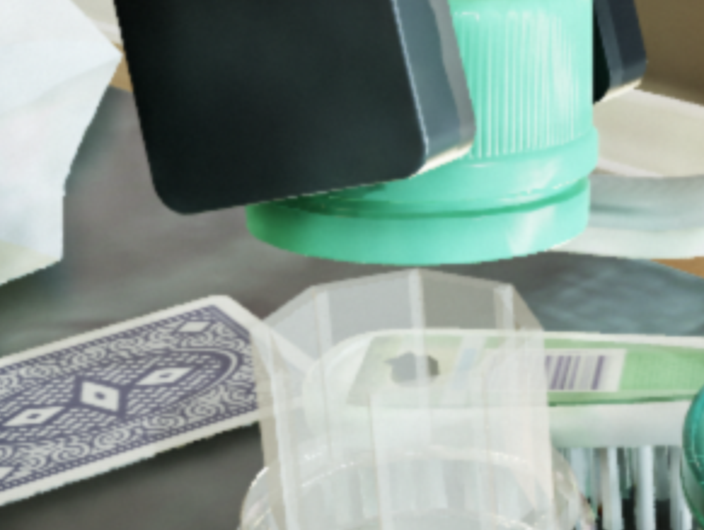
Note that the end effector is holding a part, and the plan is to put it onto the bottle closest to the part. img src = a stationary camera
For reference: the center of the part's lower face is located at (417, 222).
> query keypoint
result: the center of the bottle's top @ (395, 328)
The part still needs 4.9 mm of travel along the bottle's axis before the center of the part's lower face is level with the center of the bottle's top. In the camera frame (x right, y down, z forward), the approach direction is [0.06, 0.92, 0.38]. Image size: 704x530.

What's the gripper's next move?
Tilt the part's top 4 deg to the left and 9 deg nearer to the camera, pivoting on its lower end. Move the part 2.3 mm to the left and 7.3 mm nearer to the camera. Then guide it straight on.

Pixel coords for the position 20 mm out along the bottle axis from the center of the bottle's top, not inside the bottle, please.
(371, 63)

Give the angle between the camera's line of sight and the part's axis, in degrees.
76 deg

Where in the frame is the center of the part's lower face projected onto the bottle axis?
(389, 265)

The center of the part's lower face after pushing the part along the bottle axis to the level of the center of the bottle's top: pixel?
(422, 284)
